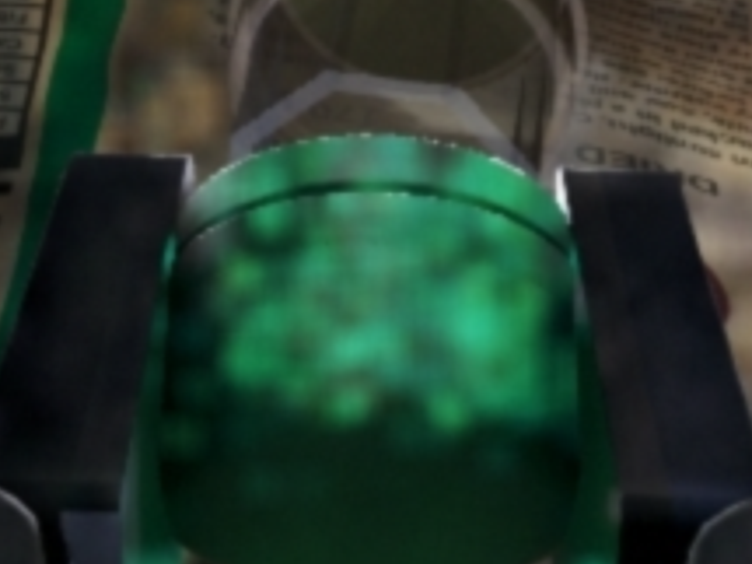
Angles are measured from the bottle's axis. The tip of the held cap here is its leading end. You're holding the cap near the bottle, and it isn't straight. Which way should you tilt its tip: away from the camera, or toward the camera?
away
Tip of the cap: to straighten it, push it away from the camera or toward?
Away
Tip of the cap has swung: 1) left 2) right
1
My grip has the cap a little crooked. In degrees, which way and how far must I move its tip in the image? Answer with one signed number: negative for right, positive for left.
-7°
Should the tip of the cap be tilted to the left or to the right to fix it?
The tip should be tilted to the right.
